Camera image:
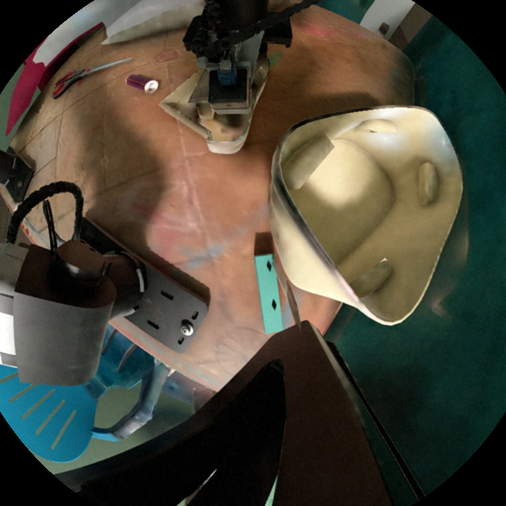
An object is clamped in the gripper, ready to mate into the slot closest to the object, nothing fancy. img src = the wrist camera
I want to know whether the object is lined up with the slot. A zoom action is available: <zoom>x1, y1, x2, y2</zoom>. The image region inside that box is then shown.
<zoom>240, 210, 340, 310</zoom>
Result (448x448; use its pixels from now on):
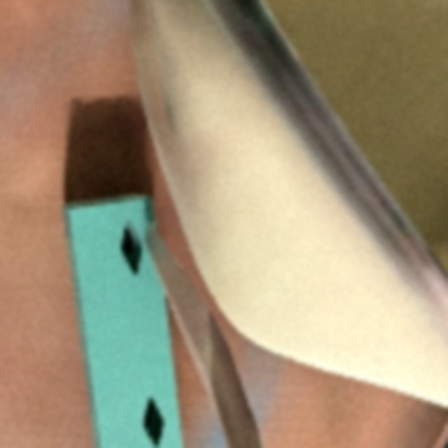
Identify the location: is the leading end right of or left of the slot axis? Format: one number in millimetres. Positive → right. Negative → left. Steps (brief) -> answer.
Leading end at [150, 238], slot at [131, 247]
Gap along the axis ≈ 2.0 mm
Pushed straight in, it lands at [148, 238]
Its miss has a component of 17.0 px right
Scale that way ≈ 4.85 px/mm
Offset = 17.0 / 4.85 = 3.5 mm
=> 3.5
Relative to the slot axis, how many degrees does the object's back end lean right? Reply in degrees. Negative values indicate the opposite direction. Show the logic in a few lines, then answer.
Leading end at [150, 238]
50 mm back along its center line: [168, 286]
If it were straight, that would be at [195, 260]
The difference has a component of 26.2 px left
At about 6.62 px/mm, that's 26.2 / 6.62 = 4.0 mm
Its back end leans asin(4.0 / 50) = 5° that way, so its leading end points right
=> -5
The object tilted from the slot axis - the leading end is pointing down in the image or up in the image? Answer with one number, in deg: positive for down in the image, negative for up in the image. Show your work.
Leading end at [150, 238]
50 mm back along its center line: [168, 286]
If it were straight, that would be at [195, 260]
The difference has a component of 25.4 px down in the image
At about 6.69 px/mm, that's 25.4 / 6.69 = 3.8 mm
Its back end leans asin(3.8 / 50) = 4° that way, so its leading end points up in the image
=> -4
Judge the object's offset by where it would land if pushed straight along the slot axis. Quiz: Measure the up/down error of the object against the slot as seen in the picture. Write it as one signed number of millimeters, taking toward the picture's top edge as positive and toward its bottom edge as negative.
+1.9 mm
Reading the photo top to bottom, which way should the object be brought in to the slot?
Toward the bottom
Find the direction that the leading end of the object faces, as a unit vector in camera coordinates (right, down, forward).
[0.04, -0.09, 0.99]
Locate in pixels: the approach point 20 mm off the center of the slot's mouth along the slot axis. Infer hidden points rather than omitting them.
[144, 256]
